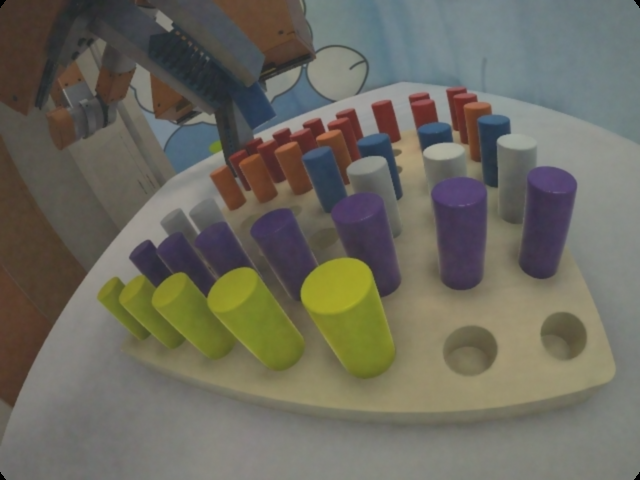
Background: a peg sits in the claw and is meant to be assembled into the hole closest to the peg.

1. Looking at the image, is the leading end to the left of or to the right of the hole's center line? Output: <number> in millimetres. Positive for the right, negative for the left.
7.7

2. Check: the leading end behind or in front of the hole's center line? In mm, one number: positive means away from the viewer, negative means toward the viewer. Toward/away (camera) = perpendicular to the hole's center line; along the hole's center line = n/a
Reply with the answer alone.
1.7

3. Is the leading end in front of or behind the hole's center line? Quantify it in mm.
behind, 1.7 mm

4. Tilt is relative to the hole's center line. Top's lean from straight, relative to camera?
8° away from the camera.

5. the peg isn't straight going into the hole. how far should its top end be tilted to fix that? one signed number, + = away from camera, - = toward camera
-8°

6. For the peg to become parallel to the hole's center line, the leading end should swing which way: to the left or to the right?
left

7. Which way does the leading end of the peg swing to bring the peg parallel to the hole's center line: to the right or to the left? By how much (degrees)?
left, 6°

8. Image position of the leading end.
(264, 123)

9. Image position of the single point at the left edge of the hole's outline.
(278, 218)

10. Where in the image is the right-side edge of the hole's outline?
(301, 207)

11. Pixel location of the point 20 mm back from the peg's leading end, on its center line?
(244, 88)

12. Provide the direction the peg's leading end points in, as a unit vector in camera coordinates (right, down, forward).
[0.46, 0.77, 0.43]

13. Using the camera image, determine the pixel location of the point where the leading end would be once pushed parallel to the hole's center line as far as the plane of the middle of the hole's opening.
(302, 205)

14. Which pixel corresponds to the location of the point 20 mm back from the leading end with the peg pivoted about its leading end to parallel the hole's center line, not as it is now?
(247, 86)

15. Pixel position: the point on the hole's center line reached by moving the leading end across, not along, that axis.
(250, 130)
